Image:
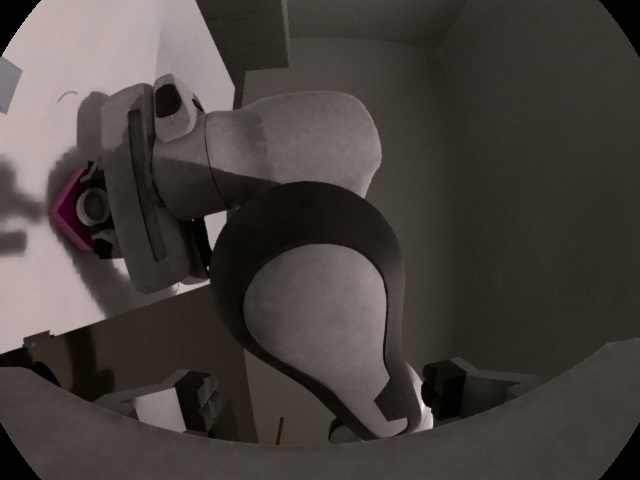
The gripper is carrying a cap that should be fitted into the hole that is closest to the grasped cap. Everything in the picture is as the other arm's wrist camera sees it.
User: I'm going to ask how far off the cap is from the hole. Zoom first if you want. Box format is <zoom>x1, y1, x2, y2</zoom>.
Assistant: <zoom>30, 170, 130, 270</zoom>
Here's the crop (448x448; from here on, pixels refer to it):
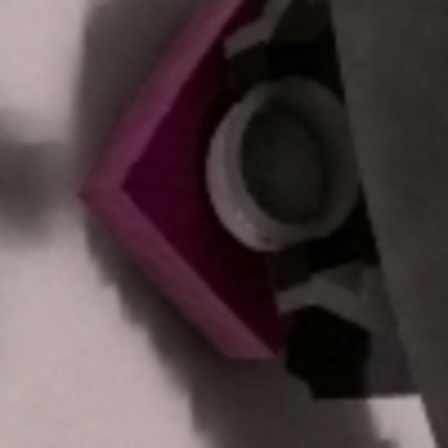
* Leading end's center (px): (269, 175)
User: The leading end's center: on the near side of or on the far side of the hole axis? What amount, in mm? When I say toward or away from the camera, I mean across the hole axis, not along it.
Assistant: 1.9 mm to the near side
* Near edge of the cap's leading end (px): (207, 190)
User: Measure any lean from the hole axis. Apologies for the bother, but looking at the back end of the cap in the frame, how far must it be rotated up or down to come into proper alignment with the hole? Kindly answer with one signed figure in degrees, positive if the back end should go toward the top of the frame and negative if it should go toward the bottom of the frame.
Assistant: -9°
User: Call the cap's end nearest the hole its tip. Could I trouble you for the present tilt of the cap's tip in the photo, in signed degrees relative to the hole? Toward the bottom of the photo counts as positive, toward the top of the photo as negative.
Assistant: +9°
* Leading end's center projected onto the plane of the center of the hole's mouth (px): (251, 178)
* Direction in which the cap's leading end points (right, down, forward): [-0.95, 0.13, 0.29]
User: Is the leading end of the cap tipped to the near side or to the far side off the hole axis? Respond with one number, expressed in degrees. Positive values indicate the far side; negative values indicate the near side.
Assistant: 17
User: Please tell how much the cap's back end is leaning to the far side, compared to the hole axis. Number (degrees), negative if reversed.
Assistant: -17
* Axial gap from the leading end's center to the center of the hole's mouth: 7.6 mm
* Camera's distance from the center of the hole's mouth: 32.7 cm
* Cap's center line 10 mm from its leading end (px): (282, 166)
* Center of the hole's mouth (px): (255, 161)
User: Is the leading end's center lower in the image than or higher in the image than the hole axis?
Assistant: Lower
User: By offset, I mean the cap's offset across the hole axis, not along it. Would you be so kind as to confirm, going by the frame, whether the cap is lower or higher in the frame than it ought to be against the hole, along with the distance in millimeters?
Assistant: Lower, 3.9 mm
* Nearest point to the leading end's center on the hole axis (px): (272, 158)
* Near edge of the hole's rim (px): (195, 171)
